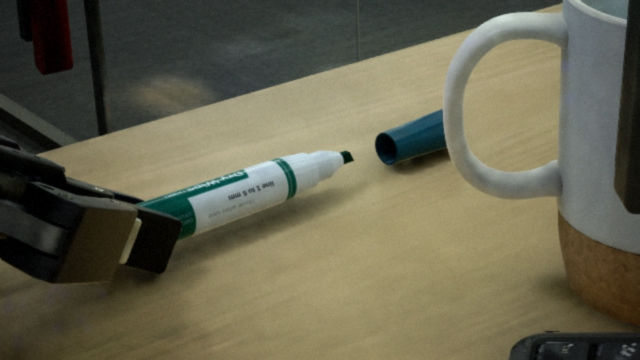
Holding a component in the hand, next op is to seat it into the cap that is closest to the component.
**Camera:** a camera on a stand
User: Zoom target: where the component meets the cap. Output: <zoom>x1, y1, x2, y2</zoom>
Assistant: <zoom>260, 60, 410, 210</zoom>
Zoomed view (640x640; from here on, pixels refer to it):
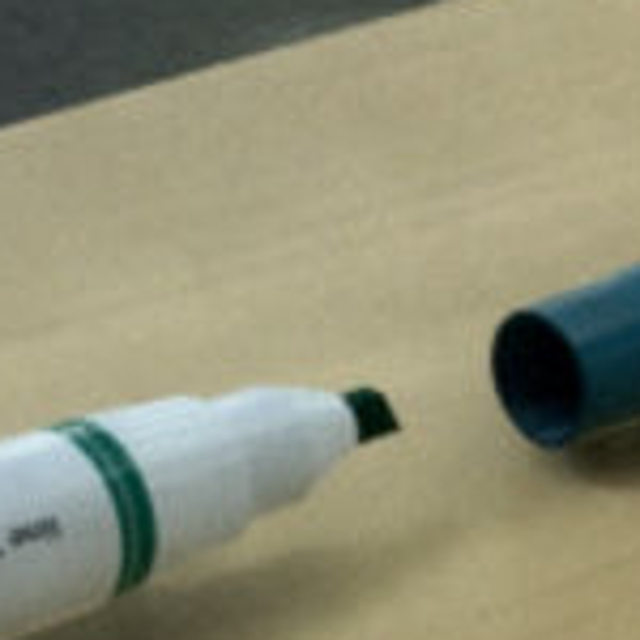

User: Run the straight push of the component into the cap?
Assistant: Yes. It's lined up and straight, so slide it straight in.
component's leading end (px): [393, 413]
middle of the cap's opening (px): [539, 379]
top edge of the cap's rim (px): [517, 317]
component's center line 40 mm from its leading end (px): [78, 524]
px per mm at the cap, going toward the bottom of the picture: 10.1
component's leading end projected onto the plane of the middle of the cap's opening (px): [539, 361]
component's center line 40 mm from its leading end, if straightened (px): [77, 526]
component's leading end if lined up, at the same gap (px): [394, 431]
